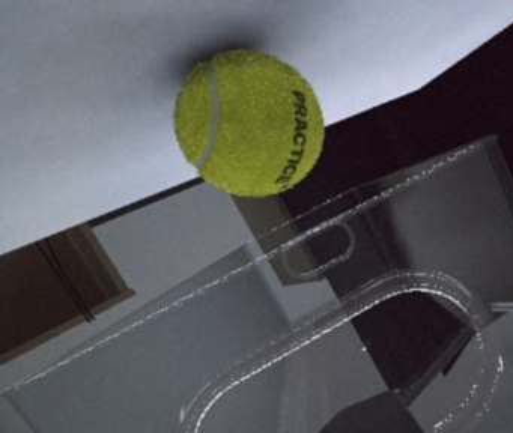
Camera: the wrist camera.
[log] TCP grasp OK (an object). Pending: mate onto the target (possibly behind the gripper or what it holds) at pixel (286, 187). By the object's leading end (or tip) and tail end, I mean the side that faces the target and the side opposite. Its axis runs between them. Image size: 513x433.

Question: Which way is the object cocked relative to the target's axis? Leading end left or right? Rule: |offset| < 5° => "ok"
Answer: ok
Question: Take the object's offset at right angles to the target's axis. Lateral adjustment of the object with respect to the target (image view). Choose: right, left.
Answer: Right
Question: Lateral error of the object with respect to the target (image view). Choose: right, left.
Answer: Left
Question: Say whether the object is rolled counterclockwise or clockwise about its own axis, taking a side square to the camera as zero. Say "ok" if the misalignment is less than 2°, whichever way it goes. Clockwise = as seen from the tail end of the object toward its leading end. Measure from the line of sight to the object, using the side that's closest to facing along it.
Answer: counterclockwise
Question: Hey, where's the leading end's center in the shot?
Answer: [294, 222]
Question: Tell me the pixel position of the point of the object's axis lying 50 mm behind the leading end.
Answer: [343, 312]
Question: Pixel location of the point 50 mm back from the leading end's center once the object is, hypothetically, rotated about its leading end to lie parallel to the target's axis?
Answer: [344, 311]
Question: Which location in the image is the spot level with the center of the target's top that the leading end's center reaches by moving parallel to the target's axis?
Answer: [276, 191]
